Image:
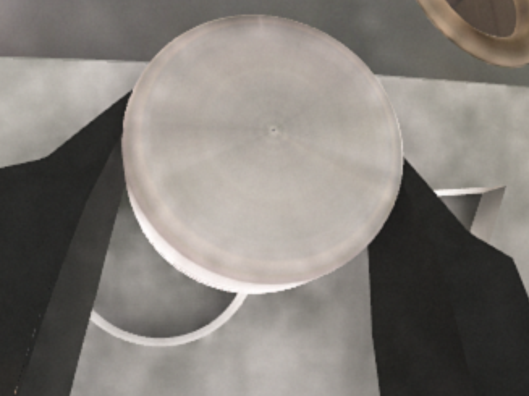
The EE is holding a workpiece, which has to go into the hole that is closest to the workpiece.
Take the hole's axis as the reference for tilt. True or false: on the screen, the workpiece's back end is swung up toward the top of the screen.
True

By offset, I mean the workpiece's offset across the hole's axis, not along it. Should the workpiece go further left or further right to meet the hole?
left

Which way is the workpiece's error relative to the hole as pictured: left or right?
Right

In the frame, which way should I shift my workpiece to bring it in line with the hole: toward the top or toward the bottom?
bottom

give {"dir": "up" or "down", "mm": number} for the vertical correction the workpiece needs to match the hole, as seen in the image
{"dir": "down", "mm": 12.7}

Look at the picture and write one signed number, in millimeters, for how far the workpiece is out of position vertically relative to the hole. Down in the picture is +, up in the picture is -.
-12.7 mm
